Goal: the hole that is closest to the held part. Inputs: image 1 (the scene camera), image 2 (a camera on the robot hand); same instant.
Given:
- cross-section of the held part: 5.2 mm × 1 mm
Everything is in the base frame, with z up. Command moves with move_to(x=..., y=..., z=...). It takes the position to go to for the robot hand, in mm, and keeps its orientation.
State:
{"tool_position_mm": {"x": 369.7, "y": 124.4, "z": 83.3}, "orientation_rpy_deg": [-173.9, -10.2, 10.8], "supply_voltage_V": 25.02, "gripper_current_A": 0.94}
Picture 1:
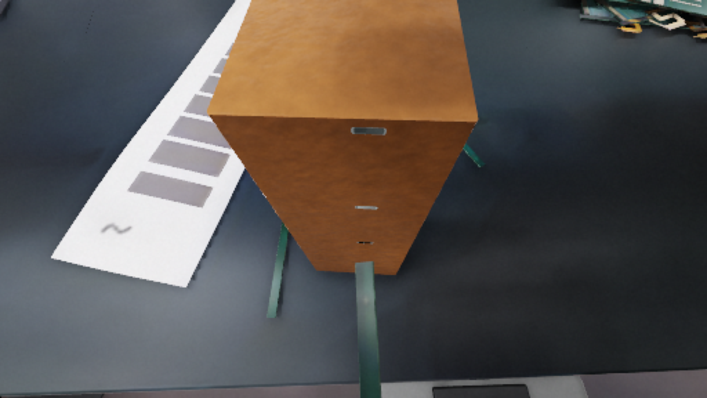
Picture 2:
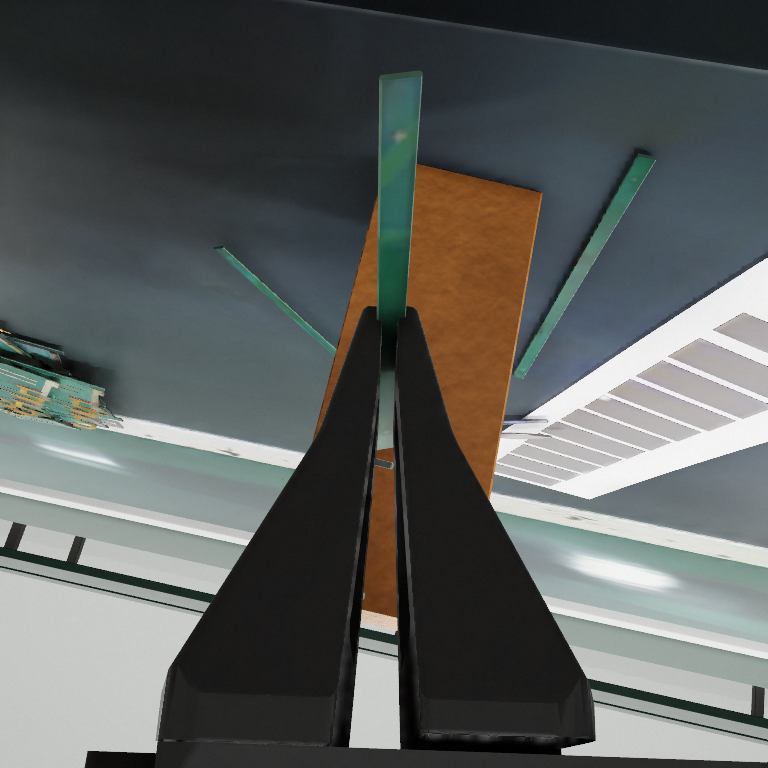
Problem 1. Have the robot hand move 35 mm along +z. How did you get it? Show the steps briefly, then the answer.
Now at {"x": 369.7, "y": 124.4, "z": 83.3}
Move by {"x": 0.0, "y": 0.0, "z": 35.0}
x: 369.7 + 0.0 = 369.7
y: 124.4 + 0.0 = 124.4
z: 83.3 + 35.0 = 118.3
Final answer: move_to(x=369.7, y=124.4, z=118.3)
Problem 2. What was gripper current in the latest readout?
0.94 A
